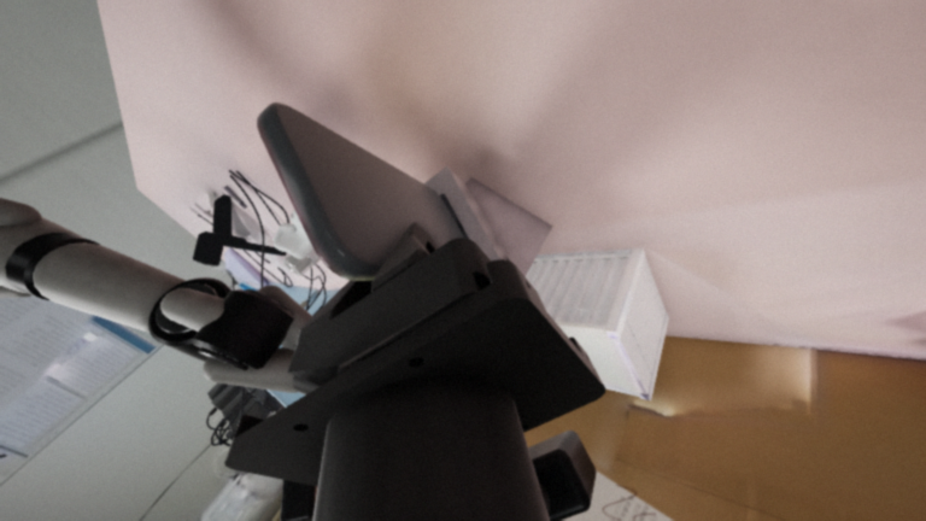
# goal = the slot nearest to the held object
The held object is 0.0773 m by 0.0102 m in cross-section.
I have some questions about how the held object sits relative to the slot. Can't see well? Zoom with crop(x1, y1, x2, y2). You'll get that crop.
crop(220, 10, 580, 370)
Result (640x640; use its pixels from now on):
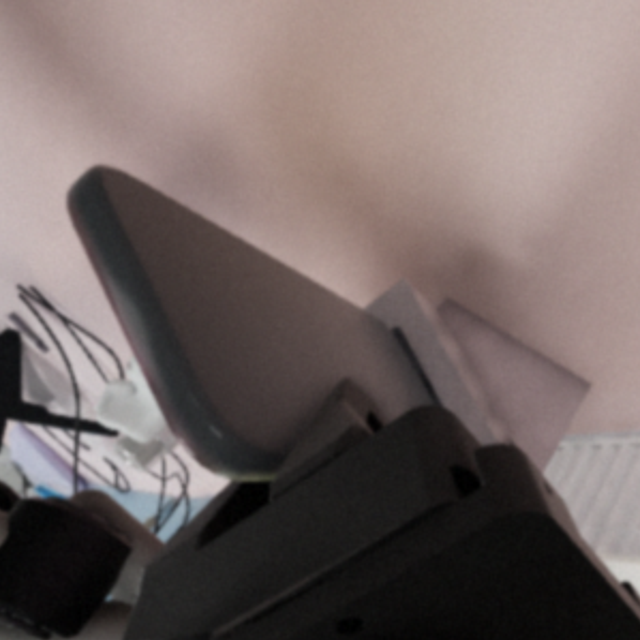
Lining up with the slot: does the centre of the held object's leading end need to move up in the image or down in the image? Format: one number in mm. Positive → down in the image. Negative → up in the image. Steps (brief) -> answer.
Leading end at x=418, y=395, slot at x=422, y=393
Gap along the axis ≈ 6.2 mm
Pushed straight in, it lands at x=424, y=399
Its miss has a component of 5.4 px down in the image
Scale that way ≈ 2.02 px/mm
Offset = 5.4 / 2.02 = 2.7 mm
Final answer: -2.7
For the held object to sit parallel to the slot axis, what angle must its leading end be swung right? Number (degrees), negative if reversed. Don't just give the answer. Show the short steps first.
Leading end at x=418, y=395
50 mm back along its center line: x=374, y=381
If it were straight, that would be at x=365, y=361
The difference has a component of 9.0 px right
At about 2.3 px/mm, that's 9.0 / 2.3 = 3.9 mm
Its back end leans asin(3.9 / 50) = 4° that way, so its leading end points left
Final answer: 4
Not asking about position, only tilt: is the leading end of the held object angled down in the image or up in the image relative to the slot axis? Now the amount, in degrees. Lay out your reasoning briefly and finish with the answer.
Leading end at x=418, y=395
50 mm back along its center line: x=374, y=381
If it were straight, that would be at x=365, y=361
The difference has a component of 20.9 px down in the image
At about 2.47 px/mm, that's 20.9 / 2.47 = 8.5 mm
Its back end leans asin(8.5 / 50) = 10° that way, so its leading end points up in the image
Final answer: up, 10 deg
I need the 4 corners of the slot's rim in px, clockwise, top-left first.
x=380, y=338, x=398, y=324, x=470, y=456, x=449, y=470
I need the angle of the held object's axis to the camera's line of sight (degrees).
21 deg
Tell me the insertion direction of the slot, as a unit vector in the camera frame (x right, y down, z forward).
[0.40, 0.19, 0.90]
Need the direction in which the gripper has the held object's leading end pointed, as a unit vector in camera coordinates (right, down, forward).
[0.32, 0.03, 0.95]
